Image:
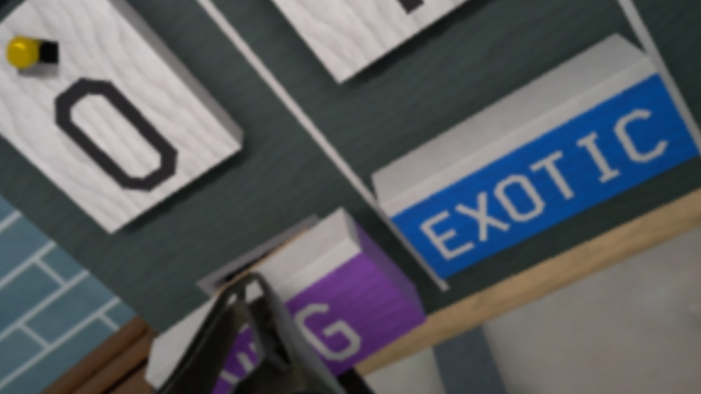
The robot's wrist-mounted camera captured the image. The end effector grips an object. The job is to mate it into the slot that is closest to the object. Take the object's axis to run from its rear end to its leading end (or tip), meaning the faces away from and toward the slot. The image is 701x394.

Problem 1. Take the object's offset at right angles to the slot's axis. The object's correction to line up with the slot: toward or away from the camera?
Away

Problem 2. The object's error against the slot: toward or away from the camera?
Toward

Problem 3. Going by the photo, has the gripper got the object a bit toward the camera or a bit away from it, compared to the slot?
A bit toward the camera, 3.3 mm.

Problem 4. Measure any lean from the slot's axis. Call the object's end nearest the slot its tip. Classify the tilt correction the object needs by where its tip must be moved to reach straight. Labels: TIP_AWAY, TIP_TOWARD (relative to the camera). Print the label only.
TIP_TOWARD

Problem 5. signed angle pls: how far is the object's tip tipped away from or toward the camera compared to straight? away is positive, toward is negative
+7°

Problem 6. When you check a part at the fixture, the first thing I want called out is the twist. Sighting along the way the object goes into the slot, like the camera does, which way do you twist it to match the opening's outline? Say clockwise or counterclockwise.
clockwise
